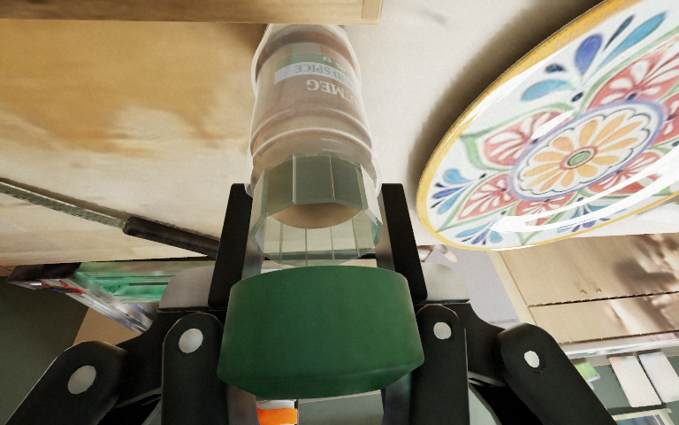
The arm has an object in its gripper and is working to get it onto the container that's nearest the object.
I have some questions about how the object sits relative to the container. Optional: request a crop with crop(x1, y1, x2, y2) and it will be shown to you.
crop(200, 140, 470, 410)
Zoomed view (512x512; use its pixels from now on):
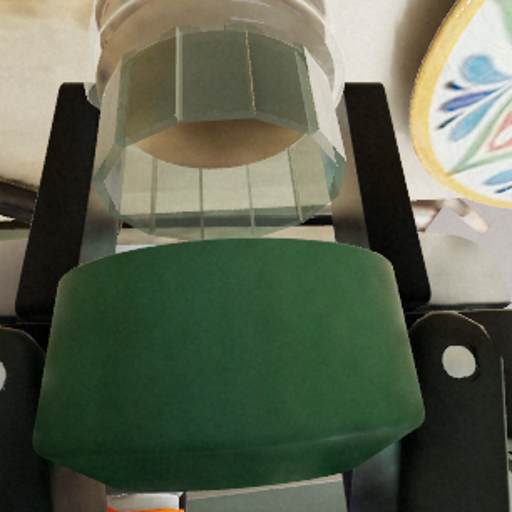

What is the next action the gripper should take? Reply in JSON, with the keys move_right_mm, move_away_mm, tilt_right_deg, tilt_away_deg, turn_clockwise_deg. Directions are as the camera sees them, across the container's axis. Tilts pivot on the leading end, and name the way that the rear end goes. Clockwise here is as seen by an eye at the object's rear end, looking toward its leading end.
{"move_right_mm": -0.2, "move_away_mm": 0.0, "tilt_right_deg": 1, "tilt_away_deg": -8, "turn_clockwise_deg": 0}

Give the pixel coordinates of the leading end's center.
[229, 284]

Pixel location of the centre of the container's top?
[223, 189]

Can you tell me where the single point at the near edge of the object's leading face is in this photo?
[226, 236]

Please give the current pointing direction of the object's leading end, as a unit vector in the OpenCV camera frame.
[-0.06, -0.88, 0.46]

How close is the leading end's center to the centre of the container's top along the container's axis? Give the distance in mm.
14 mm

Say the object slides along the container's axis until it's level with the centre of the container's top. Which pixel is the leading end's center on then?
[224, 188]

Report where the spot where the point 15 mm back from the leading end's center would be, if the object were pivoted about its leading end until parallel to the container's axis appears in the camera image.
[237, 421]
